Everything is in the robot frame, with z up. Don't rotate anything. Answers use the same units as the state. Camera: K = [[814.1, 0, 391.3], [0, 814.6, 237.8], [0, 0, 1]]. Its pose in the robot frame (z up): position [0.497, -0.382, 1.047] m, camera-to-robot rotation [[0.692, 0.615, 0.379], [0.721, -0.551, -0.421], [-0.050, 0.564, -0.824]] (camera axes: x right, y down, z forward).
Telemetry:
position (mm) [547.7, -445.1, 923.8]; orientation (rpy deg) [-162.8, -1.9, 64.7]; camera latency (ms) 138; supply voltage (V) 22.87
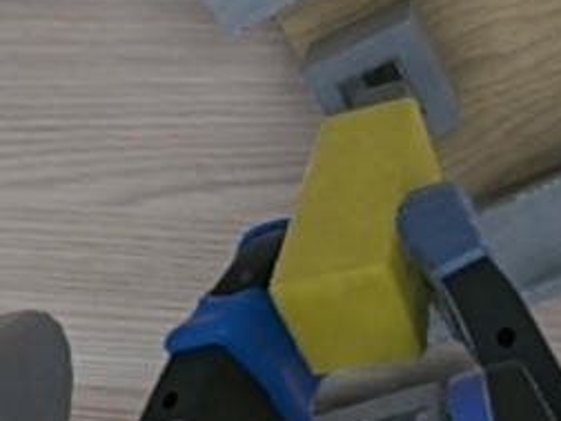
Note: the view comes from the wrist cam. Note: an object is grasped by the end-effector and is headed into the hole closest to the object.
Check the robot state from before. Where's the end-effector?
[547.7, -445.1, 923.8]

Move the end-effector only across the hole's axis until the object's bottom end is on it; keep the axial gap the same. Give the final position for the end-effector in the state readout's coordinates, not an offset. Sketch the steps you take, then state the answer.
Now at [547.7, -445.1, 923.8]
Move by [-0.5, -3.0, 0.0]
x: 547.7 - 0.5 = 547.2
y: -445.1 - 3.0 = -448.1
z: 923.8 + 0.0 = 923.8
Answer: [547.2, -448.1, 923.8]
